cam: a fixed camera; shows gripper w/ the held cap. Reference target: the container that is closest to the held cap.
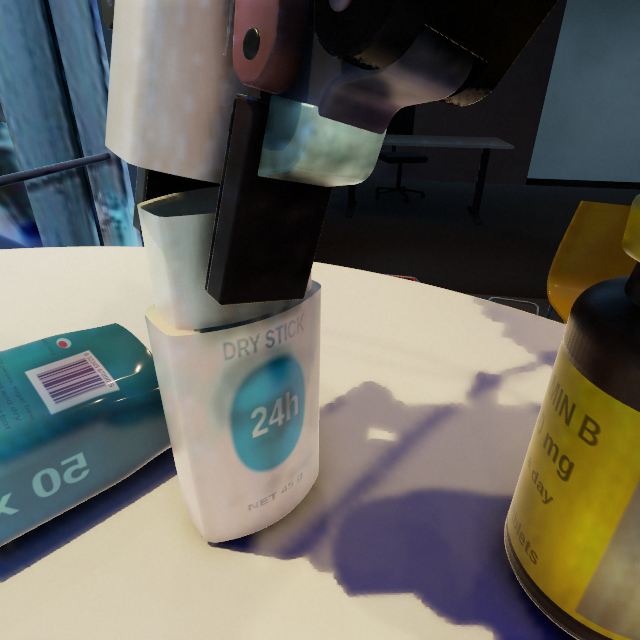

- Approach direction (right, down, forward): [-0.01, 0.88, 0.47]
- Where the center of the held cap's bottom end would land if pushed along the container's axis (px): [223, 198]
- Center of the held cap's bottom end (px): [221, 169]
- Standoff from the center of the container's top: 6 mm
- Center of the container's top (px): [230, 196]
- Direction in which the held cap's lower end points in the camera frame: [-0.27, 0.86, 0.42]
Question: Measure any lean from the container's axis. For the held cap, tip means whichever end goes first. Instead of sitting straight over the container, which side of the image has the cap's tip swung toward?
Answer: Left
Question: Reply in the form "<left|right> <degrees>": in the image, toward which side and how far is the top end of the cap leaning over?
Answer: right 16
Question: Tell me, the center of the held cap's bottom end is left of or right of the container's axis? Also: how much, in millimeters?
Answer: Left, 1 mm
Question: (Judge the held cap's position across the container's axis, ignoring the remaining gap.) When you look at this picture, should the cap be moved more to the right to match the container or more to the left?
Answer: right
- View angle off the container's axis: 78°
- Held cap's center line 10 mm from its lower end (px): [229, 122]
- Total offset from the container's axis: 2 mm
